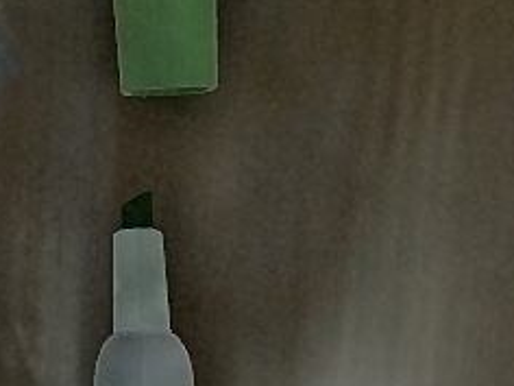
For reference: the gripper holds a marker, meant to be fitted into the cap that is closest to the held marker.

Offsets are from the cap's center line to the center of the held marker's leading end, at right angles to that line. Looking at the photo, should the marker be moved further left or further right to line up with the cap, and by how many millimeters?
Further right, 5 mm
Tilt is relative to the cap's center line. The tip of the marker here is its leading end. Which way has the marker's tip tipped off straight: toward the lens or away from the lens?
Away from the lens, by 11°.
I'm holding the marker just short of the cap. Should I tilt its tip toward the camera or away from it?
Toward the camera.
